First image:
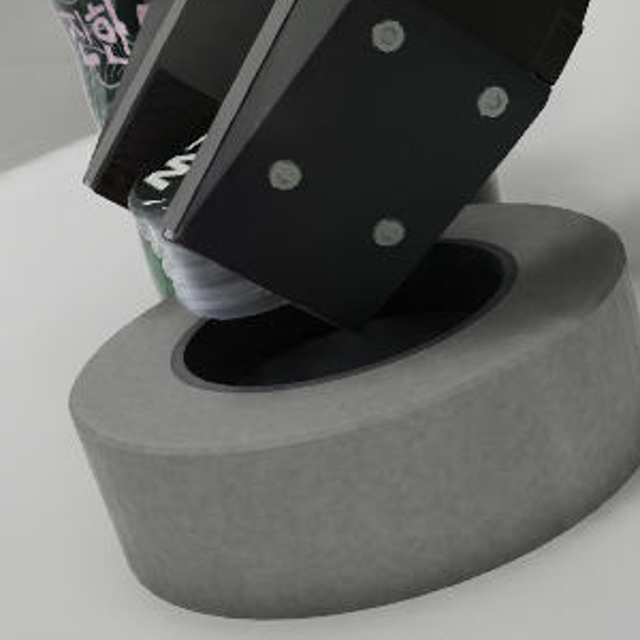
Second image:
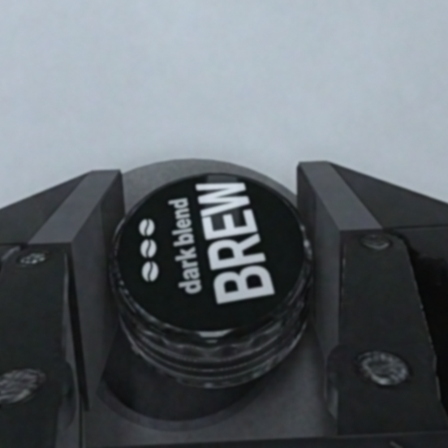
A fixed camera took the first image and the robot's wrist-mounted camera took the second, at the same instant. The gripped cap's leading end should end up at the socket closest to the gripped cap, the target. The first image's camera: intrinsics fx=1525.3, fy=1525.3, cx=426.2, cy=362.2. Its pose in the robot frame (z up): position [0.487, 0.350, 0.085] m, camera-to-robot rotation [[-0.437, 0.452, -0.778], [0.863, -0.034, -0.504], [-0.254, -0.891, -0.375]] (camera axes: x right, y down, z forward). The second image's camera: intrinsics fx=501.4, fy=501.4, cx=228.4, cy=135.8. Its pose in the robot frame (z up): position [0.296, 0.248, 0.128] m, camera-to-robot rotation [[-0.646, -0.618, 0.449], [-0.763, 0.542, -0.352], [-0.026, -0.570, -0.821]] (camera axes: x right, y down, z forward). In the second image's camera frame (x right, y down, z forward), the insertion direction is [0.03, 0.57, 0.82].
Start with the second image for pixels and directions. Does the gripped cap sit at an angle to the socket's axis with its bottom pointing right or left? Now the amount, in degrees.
4° left
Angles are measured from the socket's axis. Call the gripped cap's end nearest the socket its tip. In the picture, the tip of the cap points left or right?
left
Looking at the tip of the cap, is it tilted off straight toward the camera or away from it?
Toward
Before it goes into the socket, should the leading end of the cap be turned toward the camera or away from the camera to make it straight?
away
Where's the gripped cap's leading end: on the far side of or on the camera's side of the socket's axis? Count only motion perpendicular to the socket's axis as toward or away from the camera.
Camera's side
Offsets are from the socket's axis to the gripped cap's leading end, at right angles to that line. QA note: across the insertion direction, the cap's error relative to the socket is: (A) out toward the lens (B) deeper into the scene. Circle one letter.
A
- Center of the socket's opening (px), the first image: [343, 309]
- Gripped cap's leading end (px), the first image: [310, 241]
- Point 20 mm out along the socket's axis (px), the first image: [300, 169]
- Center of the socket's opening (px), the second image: [182, 304]
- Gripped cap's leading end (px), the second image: [214, 293]
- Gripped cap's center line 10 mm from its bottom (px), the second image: [212, 266]
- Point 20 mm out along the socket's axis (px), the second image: [171, 273]
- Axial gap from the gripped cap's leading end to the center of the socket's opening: 8 mm
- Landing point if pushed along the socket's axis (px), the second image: [216, 305]
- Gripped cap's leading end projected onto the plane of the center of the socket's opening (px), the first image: [326, 295]
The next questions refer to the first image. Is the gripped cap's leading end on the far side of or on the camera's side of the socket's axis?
Far side
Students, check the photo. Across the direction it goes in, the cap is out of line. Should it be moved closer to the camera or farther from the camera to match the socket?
Closer
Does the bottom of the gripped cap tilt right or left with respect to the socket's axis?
Right
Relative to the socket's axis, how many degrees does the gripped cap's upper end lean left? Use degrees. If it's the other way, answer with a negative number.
13
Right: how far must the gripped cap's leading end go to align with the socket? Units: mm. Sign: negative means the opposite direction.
2
